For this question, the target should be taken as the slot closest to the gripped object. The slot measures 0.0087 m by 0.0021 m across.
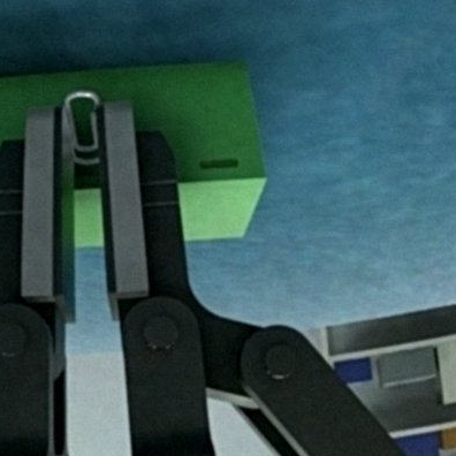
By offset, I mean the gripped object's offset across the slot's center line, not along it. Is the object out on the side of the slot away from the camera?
Yes
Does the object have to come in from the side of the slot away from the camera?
Yes
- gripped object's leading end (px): (89, 162)
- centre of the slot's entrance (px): (90, 172)
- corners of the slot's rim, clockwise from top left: (70, 169), (109, 166), (110, 175), (70, 177)
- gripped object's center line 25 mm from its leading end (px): (79, 103)
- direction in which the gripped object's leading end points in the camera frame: [0.04, 0.40, 0.92]
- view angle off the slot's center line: 26°
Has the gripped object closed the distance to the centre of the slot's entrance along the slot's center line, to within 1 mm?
yes
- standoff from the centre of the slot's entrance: 0.2 mm
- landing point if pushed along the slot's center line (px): (89, 163)
